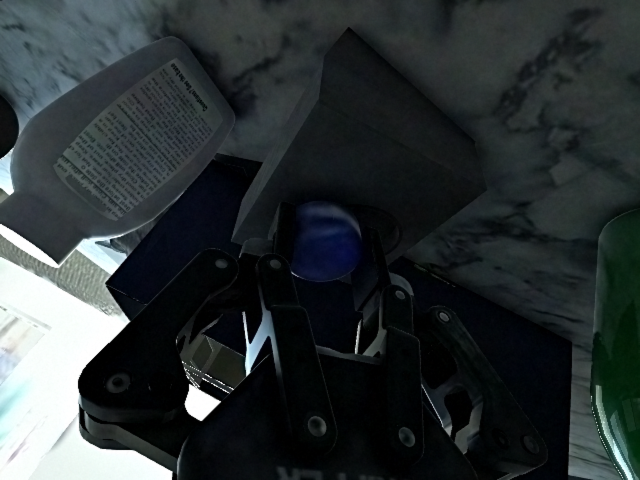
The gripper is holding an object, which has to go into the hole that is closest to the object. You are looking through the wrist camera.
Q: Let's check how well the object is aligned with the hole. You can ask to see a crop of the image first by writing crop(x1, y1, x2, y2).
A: crop(180, 100, 450, 370)
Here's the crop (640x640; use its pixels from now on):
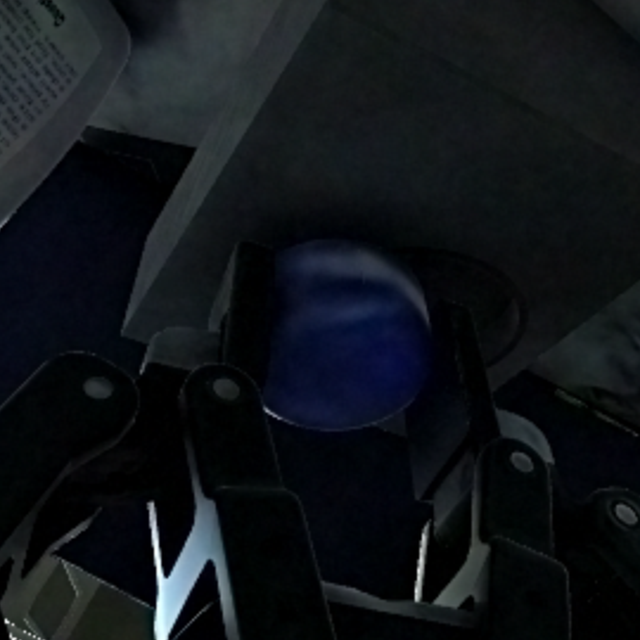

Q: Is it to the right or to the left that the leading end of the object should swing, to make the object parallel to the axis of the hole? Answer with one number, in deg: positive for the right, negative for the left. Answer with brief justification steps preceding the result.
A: Leading end at (332, 313)
10 mm back along its center line: (332, 346)
If it were straight, that would be at (328, 352)
The difference has a component of 4.5 px to the right
At about 5.01 px/mm, that's 4.5 / 5.01 = 0.9 mm
Its tail end leans asin(0.9 / 10) = 5° that way, so its leading end points to the left
=> 5

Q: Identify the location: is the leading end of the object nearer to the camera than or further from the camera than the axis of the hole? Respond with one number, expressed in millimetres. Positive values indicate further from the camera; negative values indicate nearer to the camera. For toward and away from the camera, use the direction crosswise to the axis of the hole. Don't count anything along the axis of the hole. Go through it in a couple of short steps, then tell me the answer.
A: Leading end at (332, 313), hole at (415, 322)
Gap along the axis ≈ 6.7 mm
Pushed straight in, it lands at (334, 288)
Its miss has a component of 28.9 px nearer to the camera
Scale that way ≈ 2.96 px/mm
Offset = 28.9 / 2.96 = 9.8 mm
=> -9.8

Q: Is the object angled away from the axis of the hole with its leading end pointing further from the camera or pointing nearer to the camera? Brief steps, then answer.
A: If it were straight, the object would be seen about 51° from end-on
It's seen about 41° from end-on
Its tail end leans 51 - 41 = 10° nearer to the camera, so its leading end points further from the camera
=> Further

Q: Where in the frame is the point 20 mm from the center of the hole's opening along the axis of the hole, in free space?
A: (414, 398)

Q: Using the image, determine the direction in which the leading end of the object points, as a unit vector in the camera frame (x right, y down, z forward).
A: [-0.02, -0.66, 0.75]

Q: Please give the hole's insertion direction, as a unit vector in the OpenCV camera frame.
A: [0.07, -0.79, 0.61]

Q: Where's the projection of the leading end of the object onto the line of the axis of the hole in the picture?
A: (415, 346)
